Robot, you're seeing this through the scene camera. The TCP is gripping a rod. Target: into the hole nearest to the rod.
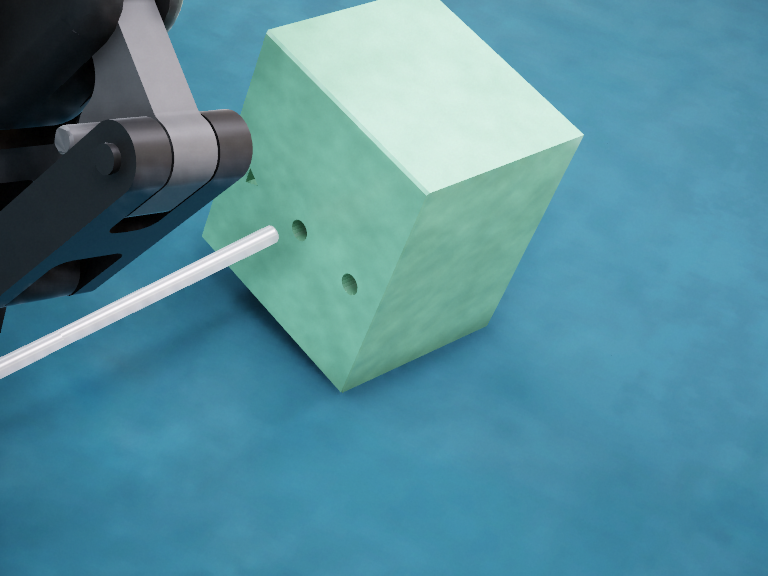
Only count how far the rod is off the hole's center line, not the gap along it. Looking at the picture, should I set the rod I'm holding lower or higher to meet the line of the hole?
lower
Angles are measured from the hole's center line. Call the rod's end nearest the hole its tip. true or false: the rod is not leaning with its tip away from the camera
true
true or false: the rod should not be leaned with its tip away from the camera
false
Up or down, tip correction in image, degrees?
Down 5°
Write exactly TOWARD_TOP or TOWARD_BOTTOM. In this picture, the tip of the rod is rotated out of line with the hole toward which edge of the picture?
TOWARD_TOP
